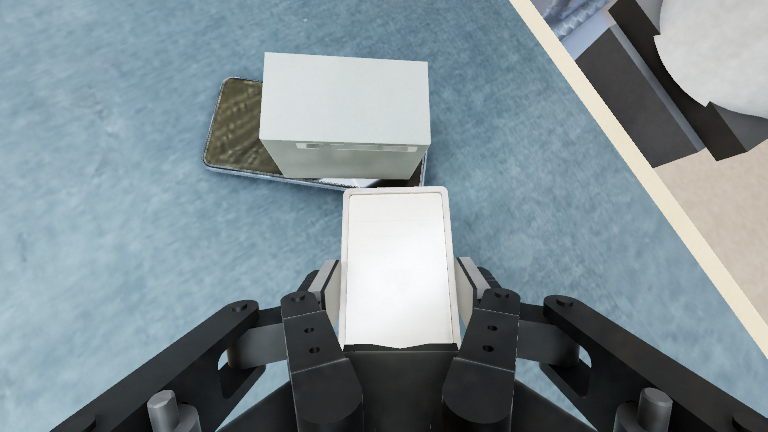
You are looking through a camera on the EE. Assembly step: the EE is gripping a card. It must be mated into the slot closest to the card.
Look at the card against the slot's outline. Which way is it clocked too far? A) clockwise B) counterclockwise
B
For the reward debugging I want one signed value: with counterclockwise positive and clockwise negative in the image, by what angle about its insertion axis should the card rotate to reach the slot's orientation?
-8.2°
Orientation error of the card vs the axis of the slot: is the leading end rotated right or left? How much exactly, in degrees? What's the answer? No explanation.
right, 0.2 degrees
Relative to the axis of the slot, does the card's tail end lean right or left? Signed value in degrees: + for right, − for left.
-0.2
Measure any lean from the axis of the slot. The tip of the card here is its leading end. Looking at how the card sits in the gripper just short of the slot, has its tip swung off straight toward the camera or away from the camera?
Its tip has swung 9.4° away from the camera.
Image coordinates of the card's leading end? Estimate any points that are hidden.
(395, 188)
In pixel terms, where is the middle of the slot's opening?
(357, 147)
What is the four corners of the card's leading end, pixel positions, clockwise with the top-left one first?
(345, 188), (445, 185), (444, 188), (346, 191)
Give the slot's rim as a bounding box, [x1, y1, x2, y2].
[304, 143, 409, 151]
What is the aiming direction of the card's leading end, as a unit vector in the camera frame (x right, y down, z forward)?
[-0.01, -0.94, 0.34]
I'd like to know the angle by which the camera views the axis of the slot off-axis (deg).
67.2 degrees
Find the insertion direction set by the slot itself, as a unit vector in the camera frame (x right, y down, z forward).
[-0.01, -0.98, 0.19]
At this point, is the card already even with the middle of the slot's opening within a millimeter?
no
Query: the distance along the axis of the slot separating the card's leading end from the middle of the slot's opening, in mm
24.2 mm
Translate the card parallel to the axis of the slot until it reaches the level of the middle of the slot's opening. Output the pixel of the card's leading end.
(394, 146)
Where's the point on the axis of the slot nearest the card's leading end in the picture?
(357, 189)
